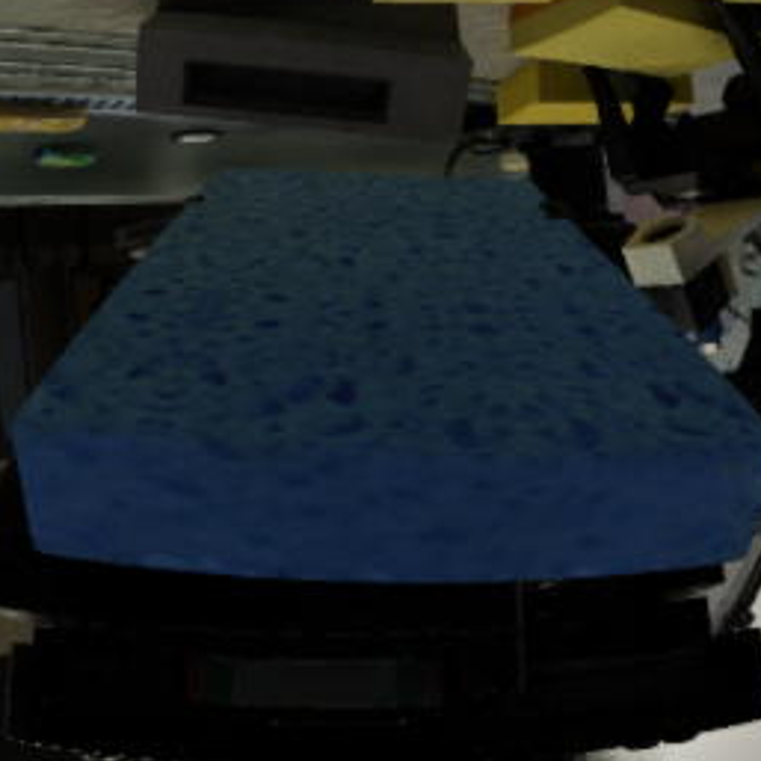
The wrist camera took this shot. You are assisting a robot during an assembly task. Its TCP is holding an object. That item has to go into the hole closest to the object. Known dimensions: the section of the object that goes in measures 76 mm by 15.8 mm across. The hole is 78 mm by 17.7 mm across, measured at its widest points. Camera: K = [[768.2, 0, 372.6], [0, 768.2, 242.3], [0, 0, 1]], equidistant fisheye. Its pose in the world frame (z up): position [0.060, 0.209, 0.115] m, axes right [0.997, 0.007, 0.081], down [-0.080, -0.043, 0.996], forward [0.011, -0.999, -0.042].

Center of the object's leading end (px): x=374, y=203
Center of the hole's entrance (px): x=285, y=92
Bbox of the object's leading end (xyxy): [217, 166, 531, 240]
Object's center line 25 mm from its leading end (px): x=377, y=232
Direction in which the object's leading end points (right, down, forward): [-0.02, -0.29, 0.96]

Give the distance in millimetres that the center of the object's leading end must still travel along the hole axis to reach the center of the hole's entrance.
Unclear at this size: about 92 to 121 mm. A closer look would settle it.
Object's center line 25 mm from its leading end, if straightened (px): x=380, y=252
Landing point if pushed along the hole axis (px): x=360, y=84
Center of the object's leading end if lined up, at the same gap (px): x=259, y=215

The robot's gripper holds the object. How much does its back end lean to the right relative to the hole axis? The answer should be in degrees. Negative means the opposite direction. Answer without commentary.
-2

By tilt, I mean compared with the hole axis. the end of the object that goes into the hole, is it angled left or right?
right

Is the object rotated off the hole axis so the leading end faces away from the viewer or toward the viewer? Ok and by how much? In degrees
10 degrees away

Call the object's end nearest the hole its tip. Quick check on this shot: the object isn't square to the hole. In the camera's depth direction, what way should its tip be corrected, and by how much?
Toward the camera, 10°

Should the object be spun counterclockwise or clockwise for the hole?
Clockwise

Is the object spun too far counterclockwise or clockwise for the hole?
Counterclockwise

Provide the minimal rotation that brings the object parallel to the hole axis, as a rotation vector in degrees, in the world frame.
[10, 0, -1]

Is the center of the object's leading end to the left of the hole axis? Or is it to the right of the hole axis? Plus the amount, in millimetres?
27 mm right

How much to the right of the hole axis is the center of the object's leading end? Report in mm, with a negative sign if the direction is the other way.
+27

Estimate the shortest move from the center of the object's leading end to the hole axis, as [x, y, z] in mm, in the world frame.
[-27.8, -0.3, 0.5]

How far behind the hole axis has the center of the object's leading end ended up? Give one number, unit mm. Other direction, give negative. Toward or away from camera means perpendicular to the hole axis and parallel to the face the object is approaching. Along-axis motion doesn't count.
-5

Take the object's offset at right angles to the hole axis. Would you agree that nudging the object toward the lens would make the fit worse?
Yes
